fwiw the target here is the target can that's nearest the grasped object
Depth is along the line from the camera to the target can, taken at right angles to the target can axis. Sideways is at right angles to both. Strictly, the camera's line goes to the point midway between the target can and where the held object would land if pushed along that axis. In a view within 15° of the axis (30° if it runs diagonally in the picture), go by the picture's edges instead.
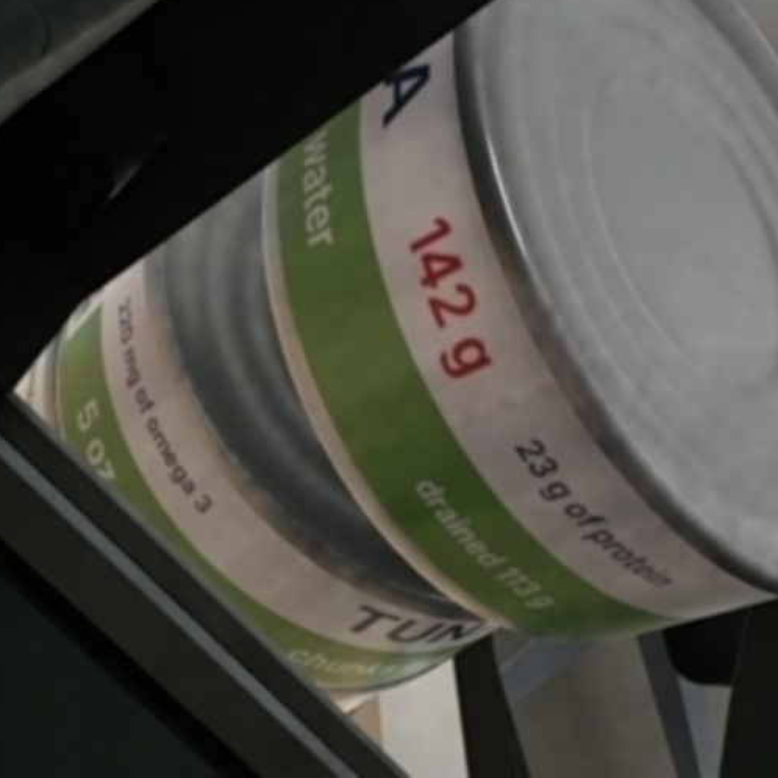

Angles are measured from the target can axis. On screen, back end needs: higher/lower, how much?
Higher, 11°
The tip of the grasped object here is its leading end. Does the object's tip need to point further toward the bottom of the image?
Yes
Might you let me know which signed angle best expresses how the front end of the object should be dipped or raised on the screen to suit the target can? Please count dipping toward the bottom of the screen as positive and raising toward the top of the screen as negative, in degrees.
+11°
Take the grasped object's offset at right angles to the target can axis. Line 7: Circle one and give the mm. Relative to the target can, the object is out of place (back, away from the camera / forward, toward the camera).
Forward, toward the camera, 10 mm
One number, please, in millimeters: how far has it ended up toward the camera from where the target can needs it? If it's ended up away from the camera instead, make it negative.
+10 mm
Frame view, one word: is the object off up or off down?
down
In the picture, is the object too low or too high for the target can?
It's too low in the picture.
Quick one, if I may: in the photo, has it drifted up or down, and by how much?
Down, 6 mm
